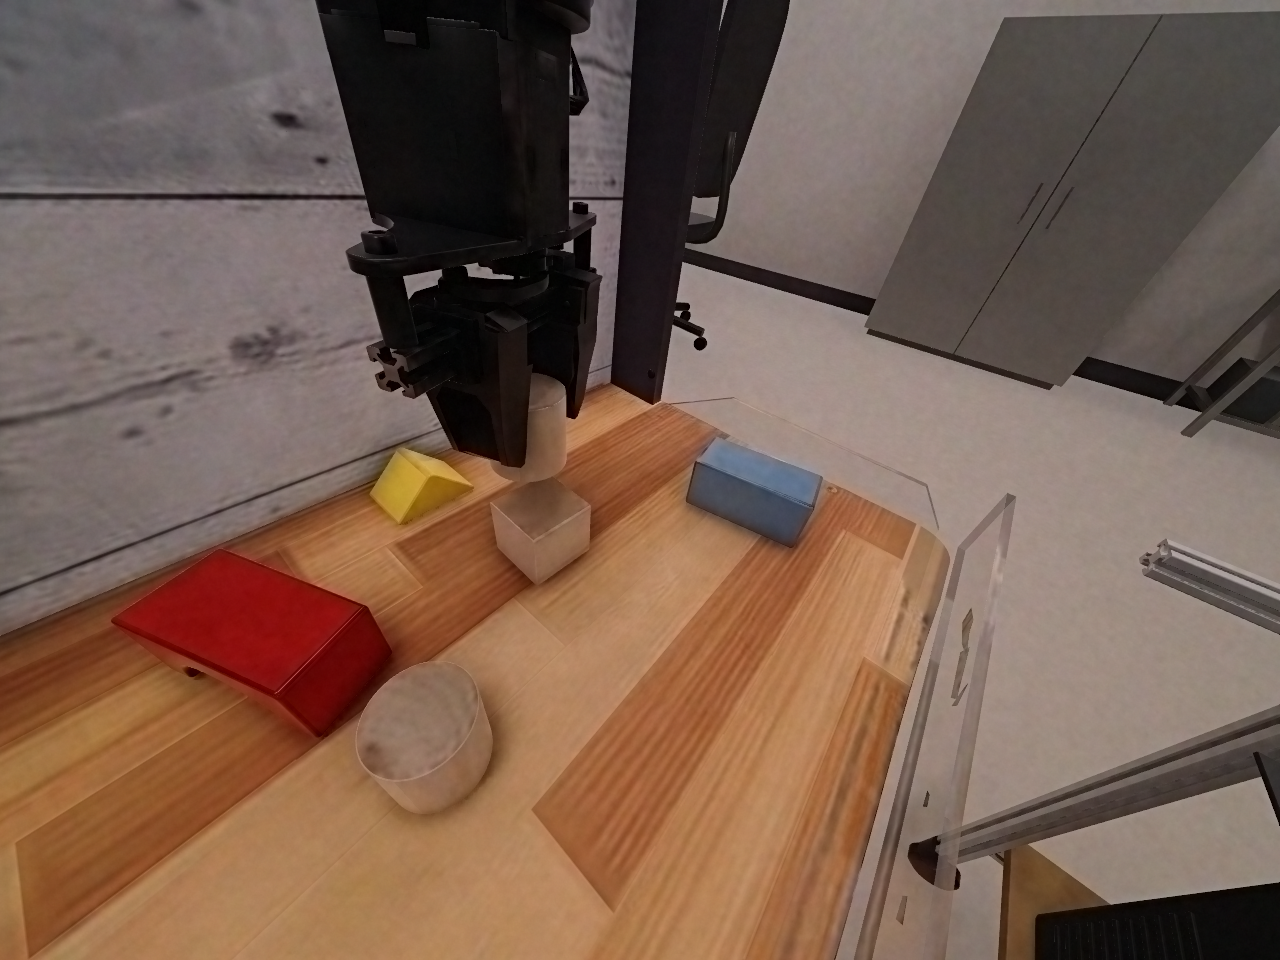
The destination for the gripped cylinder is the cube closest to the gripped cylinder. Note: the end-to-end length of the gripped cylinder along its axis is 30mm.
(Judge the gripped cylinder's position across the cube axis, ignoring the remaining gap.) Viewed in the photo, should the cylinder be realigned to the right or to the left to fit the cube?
Right

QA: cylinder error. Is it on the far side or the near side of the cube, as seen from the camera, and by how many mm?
Far side, 4.7 mm

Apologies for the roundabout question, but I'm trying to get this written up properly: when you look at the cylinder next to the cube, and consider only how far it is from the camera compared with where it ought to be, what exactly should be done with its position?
Move it closer to the camera

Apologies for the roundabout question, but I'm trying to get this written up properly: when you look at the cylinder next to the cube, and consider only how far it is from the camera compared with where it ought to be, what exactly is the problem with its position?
It's too far from the camera
